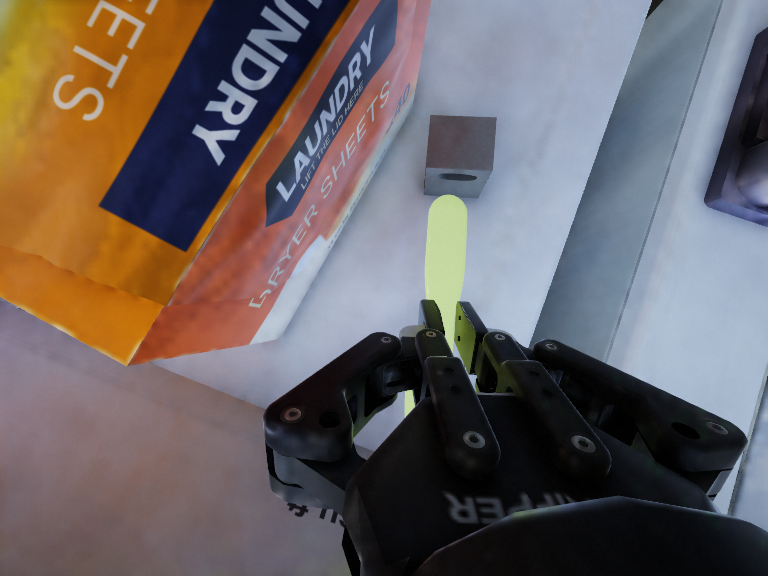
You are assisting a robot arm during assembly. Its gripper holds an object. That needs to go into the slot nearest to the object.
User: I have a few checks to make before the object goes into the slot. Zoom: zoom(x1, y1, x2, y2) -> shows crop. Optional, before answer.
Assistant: zoom(390, 140, 570, 320)
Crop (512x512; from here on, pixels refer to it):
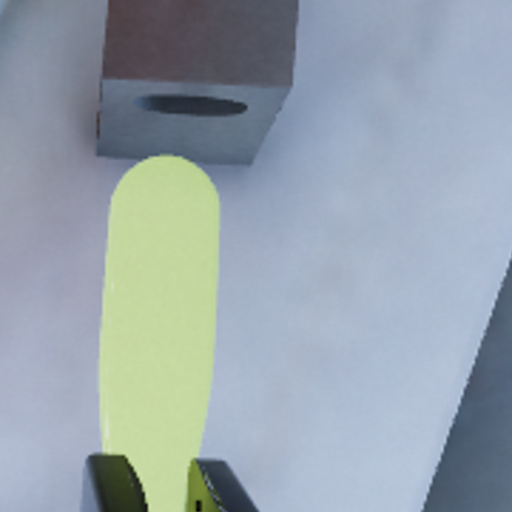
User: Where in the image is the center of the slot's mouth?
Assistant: (189, 105)
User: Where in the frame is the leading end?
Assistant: (168, 156)
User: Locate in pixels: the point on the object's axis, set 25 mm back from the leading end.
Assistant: (159, 277)
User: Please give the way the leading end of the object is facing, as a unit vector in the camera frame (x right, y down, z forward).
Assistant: [0.10, -0.99, 0.10]
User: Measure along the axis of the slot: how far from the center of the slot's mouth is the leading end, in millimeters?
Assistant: 11.7 mm
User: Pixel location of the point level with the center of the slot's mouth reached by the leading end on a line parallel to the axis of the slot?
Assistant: (173, 101)
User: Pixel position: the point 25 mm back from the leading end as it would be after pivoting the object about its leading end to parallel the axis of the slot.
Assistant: (158, 277)
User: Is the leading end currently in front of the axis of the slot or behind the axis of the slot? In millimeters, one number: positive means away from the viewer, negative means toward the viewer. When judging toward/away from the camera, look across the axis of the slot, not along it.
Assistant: -1.7
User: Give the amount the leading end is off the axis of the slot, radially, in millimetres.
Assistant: 3.7 mm
